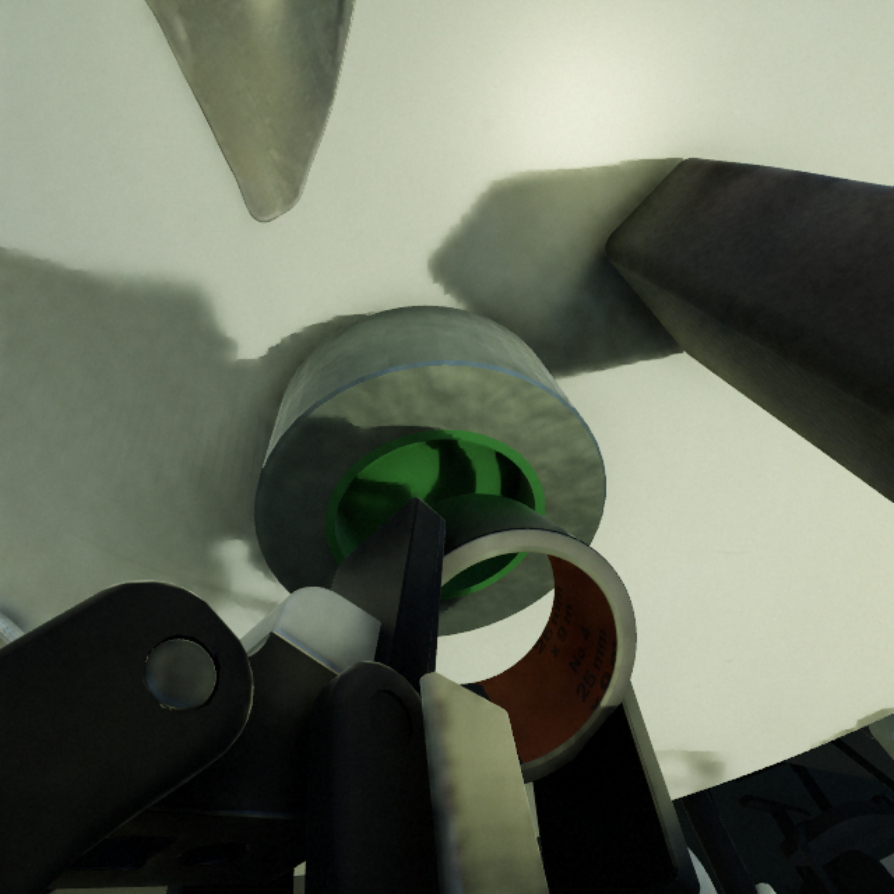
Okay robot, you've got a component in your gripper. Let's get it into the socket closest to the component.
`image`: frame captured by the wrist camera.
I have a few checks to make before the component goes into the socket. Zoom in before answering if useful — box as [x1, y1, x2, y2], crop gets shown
[220, 320, 650, 750]
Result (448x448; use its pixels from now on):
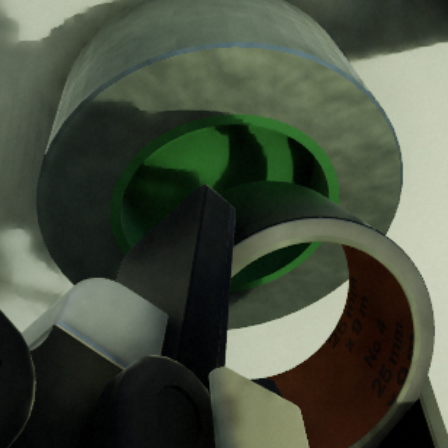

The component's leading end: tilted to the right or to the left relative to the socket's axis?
Left

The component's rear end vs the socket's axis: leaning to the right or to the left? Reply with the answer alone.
Right

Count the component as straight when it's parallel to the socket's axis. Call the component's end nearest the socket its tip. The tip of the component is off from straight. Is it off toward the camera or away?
away

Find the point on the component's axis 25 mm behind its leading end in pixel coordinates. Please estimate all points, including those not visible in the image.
(306, 356)

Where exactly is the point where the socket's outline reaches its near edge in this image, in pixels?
(208, 126)

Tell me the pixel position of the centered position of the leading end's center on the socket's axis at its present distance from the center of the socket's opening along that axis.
(242, 296)

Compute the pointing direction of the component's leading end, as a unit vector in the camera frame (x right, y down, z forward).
[-0.24, -0.14, 0.96]

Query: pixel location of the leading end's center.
(262, 290)

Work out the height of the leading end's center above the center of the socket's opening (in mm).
25.8 mm

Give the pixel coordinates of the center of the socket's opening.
(227, 213)

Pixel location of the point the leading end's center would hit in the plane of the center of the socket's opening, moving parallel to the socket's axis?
(244, 209)
